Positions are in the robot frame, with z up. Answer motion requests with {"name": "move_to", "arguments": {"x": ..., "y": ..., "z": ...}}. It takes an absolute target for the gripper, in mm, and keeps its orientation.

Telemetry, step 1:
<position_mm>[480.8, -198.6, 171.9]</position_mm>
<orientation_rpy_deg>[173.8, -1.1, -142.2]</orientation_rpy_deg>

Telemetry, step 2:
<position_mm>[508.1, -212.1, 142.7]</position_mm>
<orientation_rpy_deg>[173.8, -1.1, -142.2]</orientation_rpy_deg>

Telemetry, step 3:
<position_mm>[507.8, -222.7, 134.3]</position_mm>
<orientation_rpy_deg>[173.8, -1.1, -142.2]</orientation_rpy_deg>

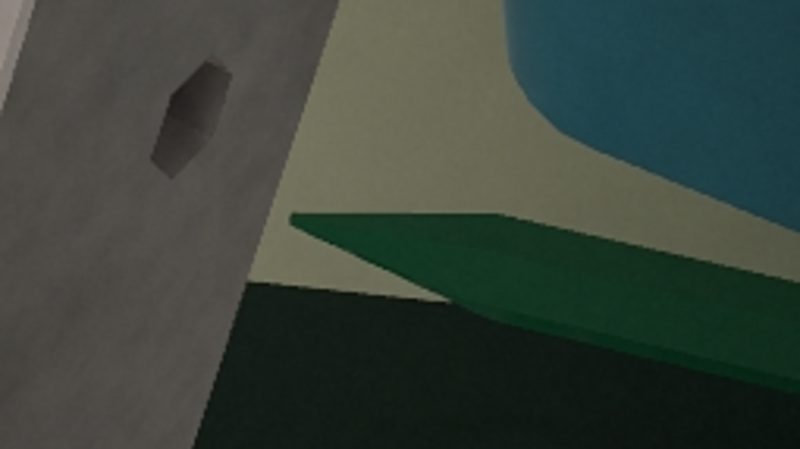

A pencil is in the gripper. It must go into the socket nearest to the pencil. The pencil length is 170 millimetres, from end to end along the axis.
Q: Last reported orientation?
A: [173.8, -1.1, -142.2]

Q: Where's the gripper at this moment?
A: [507.8, -222.7, 134.3]

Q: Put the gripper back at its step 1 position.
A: {"name": "move_to", "arguments": {"x": 480.8, "y": -198.6, "z": 171.9}}
